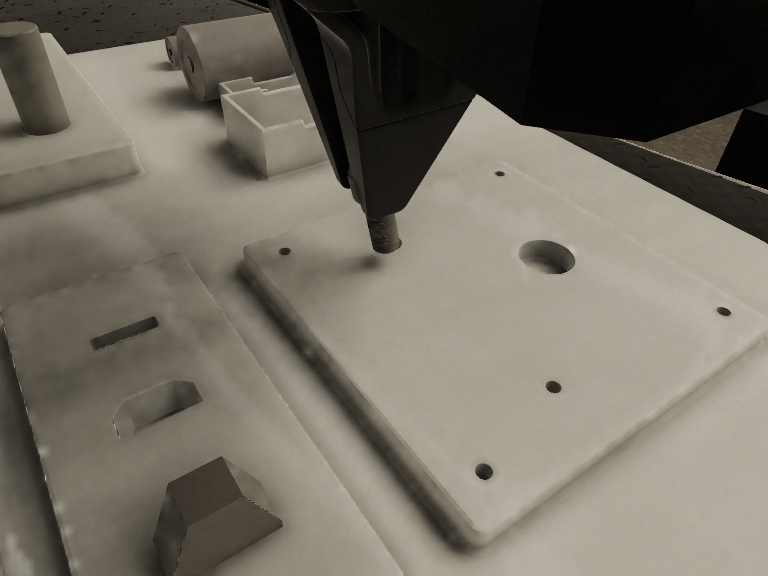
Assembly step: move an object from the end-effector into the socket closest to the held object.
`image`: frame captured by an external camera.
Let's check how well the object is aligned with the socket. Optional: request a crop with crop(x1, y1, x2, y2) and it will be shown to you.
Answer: crop(320, 220, 430, 330)
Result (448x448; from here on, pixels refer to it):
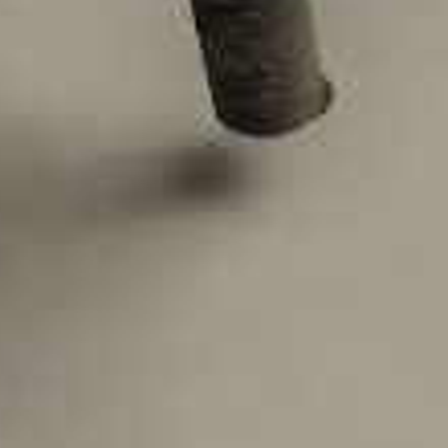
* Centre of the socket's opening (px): (274, 91)
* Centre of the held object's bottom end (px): (269, 102)
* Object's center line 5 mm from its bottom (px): (259, 52)
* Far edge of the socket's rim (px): (276, 58)
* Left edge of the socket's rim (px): (216, 89)
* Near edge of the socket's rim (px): (273, 126)
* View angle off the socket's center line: 54 deg
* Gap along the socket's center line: 5 mm
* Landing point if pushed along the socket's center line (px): (267, 161)
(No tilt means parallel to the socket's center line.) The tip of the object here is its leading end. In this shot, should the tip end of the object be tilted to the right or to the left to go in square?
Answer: It should be tilted to the left.
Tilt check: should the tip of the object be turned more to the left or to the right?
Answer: left
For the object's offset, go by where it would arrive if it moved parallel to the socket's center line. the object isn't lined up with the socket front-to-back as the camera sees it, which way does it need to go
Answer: back, away from the camera
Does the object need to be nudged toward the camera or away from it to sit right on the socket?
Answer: Away from it
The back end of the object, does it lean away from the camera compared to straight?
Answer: No
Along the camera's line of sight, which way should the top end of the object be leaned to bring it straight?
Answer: Away from the camera
